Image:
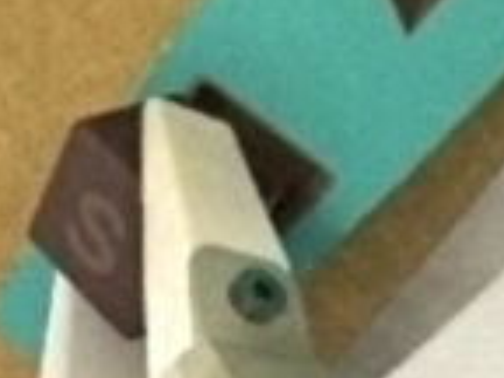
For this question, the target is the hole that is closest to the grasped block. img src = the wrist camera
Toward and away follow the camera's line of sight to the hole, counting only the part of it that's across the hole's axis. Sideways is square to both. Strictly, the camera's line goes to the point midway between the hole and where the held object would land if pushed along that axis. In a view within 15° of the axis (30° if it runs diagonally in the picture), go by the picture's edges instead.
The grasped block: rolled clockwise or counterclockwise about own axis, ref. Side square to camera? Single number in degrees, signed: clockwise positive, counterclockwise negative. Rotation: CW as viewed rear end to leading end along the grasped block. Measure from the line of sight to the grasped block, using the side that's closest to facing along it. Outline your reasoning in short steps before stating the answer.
Across its leading end, its midline runs from (150, 144) to (256, 240)
Square to the camera, that would run from (171, 123) to (233, 259)
So it's rolled about 30° counterclockwise
Answer: -30
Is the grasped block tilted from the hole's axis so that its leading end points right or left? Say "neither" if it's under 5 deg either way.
Right
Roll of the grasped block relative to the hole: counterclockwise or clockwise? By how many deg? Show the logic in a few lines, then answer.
Across its leading end, its midline runs from (150, 144) to (256, 240)
Matched to the hole, that would run from (156, 136) to (249, 248)
So it's rolled about 10° counterclockwise
Answer: Counterclockwise, 10 deg
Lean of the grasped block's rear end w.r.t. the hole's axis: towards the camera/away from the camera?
Towards
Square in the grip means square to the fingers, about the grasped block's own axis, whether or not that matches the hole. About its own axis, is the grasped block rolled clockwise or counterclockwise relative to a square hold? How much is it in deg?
Counterclockwise, 7 deg
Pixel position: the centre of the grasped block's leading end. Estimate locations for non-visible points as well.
(201, 191)
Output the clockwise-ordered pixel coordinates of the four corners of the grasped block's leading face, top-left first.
(179, 88), (291, 184), (224, 290), (124, 196)
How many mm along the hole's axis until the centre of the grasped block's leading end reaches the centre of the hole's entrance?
7.6 mm
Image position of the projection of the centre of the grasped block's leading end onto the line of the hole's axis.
(213, 196)
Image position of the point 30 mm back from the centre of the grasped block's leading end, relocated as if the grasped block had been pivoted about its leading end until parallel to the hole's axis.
(139, 278)
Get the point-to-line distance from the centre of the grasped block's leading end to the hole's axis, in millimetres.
2.7 mm
